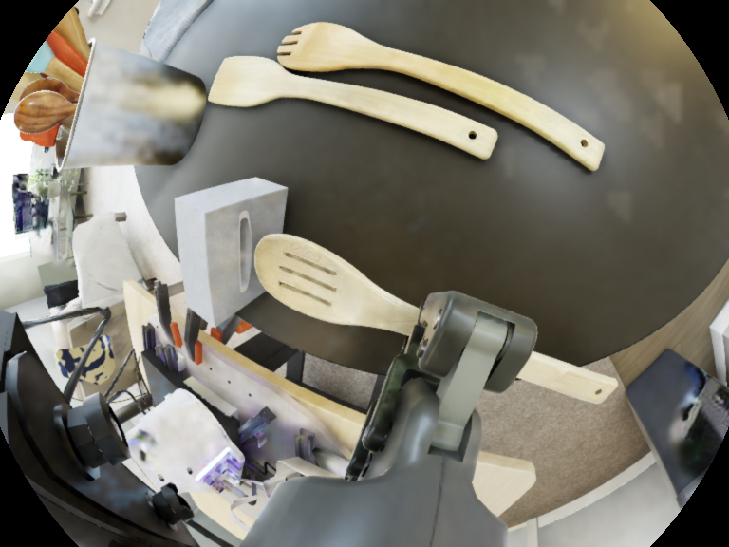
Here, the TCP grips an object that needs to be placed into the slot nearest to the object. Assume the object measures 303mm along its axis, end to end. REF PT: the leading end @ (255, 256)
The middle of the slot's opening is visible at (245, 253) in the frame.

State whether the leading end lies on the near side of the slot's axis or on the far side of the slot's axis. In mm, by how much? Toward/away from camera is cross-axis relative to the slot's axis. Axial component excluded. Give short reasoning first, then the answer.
Leading end at (255, 256), slot at (245, 253)
Gap along the axis ≈ 6.0 mm
Pushed straight in, it lands at (249, 254)
Its miss has a component of 3.5 px to the far side
Scale that way ≈ 0.78 px/mm
Offset = 3.5 / 0.78 = 4.5 mm
=> Far side, 4.5 mm

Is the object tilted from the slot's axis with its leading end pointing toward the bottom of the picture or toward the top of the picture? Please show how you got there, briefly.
Leading end at (255, 256)
50 mm back along its center line: (311, 281)
If it were straight, that would be at (309, 284)
The difference has a component of 4.2 px toward the top of the picture
At about 1.47 px/mm, that's 4.2 / 1.47 = 2.9 mm
Its back end leans asin(2.9 / 50) = 3° that way, so its leading end points toward the bottom of the picture
=> Down

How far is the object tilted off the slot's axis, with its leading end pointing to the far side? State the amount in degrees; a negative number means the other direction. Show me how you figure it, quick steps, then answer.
If it were straight, the object would be seen about 55° from end-on
It's seen about 57° from end-on
Its back end leans 57 - 55 = 2° to the far side, so its leading end points to the near side
=> -2
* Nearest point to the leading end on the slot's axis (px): (251, 256)
